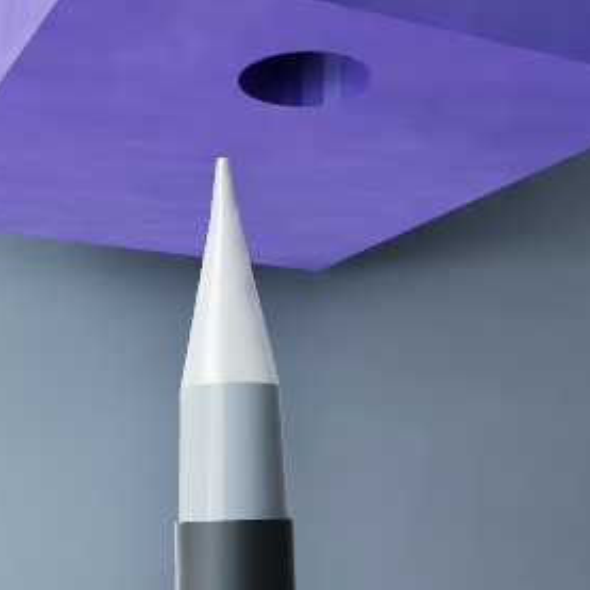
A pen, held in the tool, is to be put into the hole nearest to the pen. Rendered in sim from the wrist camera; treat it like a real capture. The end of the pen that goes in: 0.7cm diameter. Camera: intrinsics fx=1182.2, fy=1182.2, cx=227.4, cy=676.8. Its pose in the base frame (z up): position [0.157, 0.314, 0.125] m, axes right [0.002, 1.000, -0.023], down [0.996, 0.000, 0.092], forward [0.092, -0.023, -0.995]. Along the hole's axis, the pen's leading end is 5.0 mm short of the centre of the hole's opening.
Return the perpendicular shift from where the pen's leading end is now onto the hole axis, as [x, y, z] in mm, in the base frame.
[0.0, 5.5, 0.0]

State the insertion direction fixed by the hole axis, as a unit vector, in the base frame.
[-1.00, 0.00, 0.00]

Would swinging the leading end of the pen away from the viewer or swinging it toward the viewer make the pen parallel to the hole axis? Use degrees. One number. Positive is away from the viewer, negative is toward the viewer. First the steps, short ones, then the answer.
If it were straight, the pen would be seen about 72° from end-on
It's seen about 73° from end-on
Its rear end leans 73 - 72 = 1° away from the viewer, so its leading end points toward the viewer
So: +1

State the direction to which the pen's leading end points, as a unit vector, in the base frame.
[-1.00, -0.03, 0.02]

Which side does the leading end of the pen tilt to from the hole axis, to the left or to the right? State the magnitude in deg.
2° left

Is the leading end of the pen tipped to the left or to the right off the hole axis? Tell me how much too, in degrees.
2° left

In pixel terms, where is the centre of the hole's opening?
[305, 80]

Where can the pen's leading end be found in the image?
[223, 159]

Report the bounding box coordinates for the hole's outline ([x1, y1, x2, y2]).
[238, 51, 372, 106]

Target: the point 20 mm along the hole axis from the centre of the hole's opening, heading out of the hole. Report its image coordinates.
[304, 386]

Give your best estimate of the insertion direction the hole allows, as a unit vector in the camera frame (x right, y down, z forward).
[0.00, -1.00, -0.09]

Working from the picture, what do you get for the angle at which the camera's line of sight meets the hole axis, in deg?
69

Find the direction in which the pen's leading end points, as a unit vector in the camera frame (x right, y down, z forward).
[-0.03, -0.99, -0.12]

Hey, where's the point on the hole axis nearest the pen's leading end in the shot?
[305, 158]

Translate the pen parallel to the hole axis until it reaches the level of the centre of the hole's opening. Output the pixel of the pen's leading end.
[223, 81]

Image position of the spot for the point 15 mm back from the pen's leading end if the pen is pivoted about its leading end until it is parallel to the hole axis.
[223, 387]

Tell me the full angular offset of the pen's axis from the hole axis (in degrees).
2
